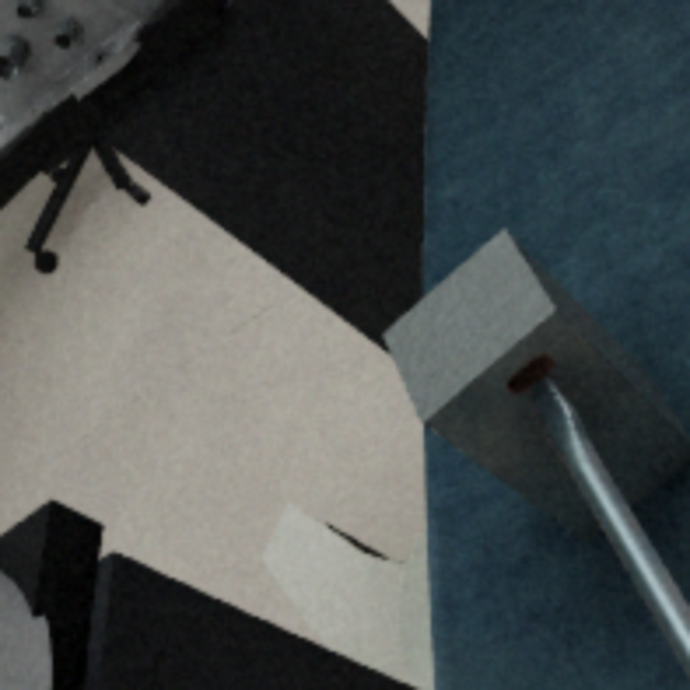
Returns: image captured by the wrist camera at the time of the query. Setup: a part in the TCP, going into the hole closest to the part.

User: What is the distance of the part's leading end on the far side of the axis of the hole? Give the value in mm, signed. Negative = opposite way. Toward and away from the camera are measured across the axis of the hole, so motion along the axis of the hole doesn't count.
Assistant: 2.5
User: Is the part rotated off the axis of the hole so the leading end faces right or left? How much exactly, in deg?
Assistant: Left, 0.8°
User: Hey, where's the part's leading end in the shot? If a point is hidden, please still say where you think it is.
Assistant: (540, 389)
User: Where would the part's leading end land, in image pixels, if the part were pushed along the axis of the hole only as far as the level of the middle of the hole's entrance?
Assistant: (535, 381)
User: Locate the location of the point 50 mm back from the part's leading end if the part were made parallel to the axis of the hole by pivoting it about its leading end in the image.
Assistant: (638, 562)
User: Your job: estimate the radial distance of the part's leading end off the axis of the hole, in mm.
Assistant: 2.5 mm
